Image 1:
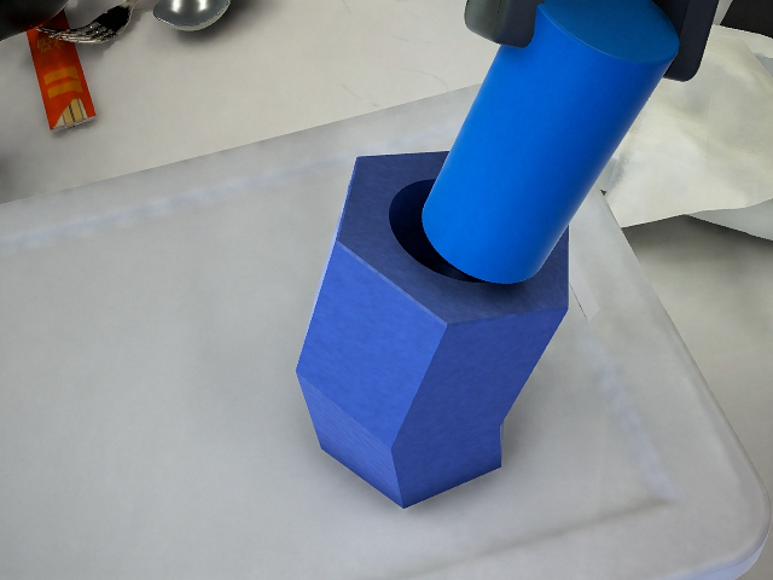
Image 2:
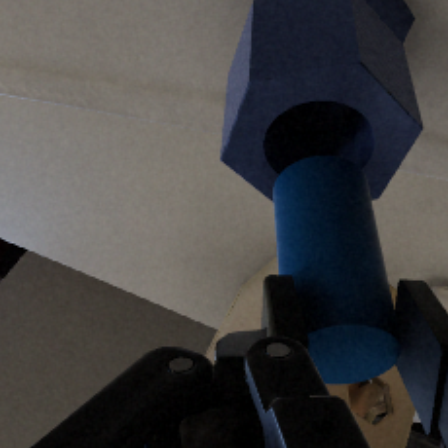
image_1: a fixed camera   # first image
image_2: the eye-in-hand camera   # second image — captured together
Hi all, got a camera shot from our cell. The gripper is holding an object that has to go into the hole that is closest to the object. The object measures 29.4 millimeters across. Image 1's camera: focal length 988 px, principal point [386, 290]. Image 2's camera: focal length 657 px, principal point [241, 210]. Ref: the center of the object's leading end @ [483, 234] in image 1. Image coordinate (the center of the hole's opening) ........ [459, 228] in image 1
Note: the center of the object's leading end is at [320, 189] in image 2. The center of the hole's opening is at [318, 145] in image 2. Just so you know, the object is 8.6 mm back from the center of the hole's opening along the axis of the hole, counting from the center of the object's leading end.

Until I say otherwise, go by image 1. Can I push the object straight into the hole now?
No. Swing the object's rear end 4° left, pivoting on its leading end. Shift the object 5.6 mm left and 8.7 mm away from the camera. Then guide it straight in.

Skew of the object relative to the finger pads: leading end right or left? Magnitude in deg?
left, 1°

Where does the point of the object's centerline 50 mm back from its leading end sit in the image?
[584, 52]

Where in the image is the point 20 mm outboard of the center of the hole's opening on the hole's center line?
[486, 164]

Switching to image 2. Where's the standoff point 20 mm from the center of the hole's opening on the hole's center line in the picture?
[321, 190]

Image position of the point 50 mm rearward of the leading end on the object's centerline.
[338, 326]

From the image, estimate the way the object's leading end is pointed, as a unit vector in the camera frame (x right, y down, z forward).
[-0.02, -0.73, 0.68]

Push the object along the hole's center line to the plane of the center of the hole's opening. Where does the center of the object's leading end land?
[318, 170]

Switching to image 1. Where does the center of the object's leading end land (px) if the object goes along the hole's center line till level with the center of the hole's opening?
[471, 260]

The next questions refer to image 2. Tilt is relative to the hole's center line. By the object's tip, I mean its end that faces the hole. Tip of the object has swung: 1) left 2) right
1

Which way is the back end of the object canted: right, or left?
It's canted right.
